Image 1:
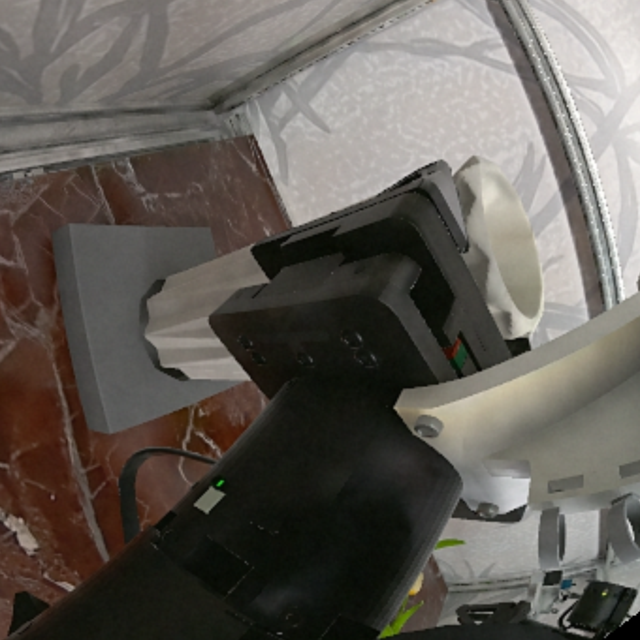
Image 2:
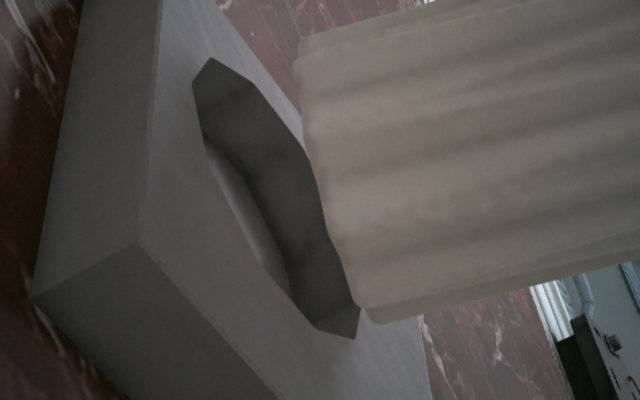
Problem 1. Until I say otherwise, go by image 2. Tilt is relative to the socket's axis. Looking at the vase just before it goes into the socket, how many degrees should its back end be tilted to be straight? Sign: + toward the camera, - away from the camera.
+7.8°
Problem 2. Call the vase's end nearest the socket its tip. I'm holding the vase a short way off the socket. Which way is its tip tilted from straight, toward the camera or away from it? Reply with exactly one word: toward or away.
toward
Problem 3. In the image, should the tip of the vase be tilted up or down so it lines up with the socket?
down
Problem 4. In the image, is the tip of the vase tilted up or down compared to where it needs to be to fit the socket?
up
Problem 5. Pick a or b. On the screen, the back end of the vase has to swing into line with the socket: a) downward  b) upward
b
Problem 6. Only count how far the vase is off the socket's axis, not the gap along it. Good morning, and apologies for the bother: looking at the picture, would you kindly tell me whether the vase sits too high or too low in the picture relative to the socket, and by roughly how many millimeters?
Too low, by 3.2 mm
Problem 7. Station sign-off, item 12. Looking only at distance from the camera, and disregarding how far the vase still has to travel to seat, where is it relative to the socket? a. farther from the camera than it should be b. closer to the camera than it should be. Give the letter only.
a
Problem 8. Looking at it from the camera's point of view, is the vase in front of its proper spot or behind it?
behind
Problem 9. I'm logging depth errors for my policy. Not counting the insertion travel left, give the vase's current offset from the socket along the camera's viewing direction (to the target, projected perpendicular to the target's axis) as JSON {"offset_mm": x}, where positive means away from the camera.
{"offset_mm": 1.7}
